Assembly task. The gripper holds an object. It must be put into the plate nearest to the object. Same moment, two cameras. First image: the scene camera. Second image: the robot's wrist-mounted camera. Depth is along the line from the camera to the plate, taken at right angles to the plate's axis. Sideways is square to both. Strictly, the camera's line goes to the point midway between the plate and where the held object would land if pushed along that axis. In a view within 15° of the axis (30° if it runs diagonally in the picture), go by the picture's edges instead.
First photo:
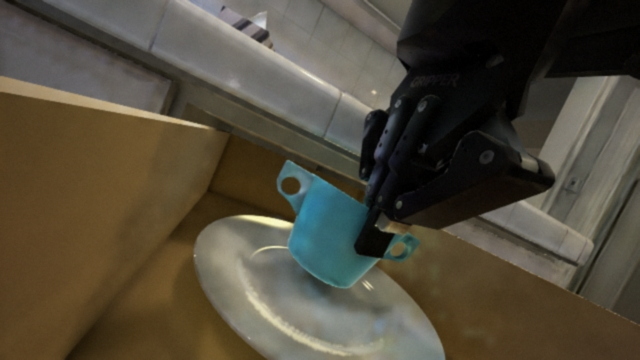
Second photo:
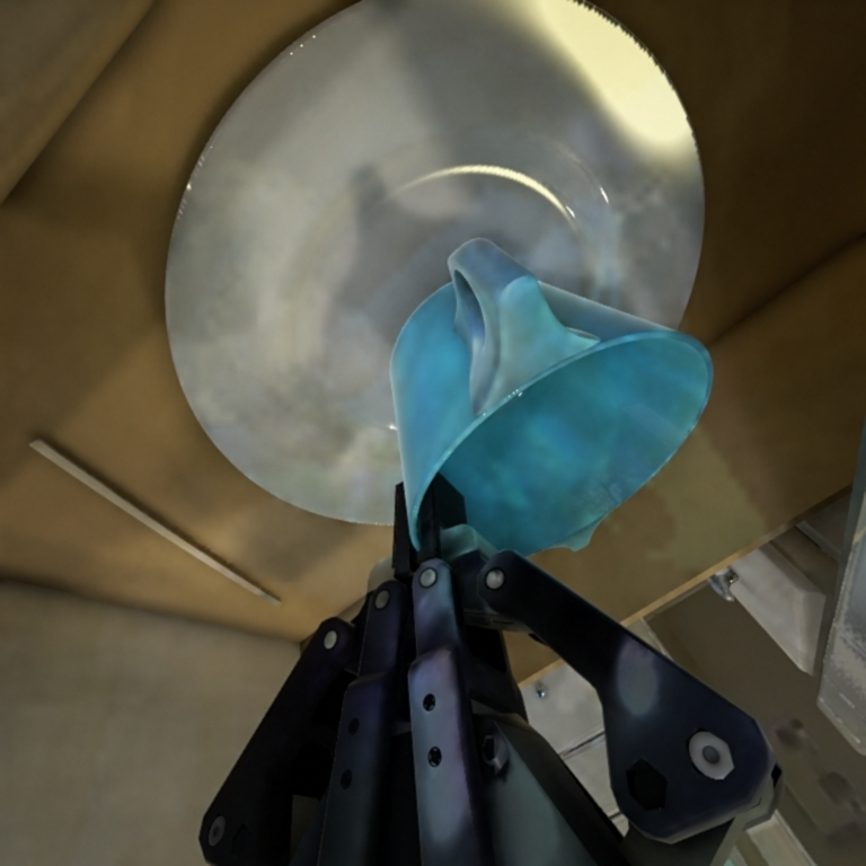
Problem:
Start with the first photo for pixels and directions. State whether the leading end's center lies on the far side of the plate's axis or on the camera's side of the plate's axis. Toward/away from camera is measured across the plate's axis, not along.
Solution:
Camera's side

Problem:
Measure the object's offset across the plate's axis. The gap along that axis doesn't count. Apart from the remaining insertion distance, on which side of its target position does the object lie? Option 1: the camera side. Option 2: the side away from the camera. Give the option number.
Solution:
1

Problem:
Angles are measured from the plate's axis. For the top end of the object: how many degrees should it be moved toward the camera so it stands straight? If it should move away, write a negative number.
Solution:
+5°

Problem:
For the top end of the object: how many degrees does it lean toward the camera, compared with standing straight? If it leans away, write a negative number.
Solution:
-5°

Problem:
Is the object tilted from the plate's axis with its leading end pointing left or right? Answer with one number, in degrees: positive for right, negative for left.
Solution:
-7

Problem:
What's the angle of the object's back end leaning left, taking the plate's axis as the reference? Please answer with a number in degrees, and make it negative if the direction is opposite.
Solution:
-7
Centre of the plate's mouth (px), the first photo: (326, 272)
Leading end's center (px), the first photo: (318, 263)
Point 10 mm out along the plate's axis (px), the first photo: (330, 262)
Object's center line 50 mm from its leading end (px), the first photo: (347, 215)
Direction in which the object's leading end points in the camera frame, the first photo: [-0.52, 0.85, 0.00]
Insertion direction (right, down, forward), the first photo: [-0.40, 0.91, 0.06]
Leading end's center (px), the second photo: (470, 351)
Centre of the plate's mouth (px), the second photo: (473, 362)
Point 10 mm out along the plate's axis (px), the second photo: (481, 374)
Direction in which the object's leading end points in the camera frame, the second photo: [-0.38, -0.68, 0.62]
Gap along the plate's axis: 6 mm
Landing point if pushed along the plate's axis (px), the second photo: (465, 344)
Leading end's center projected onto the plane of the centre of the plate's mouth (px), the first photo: (316, 268)
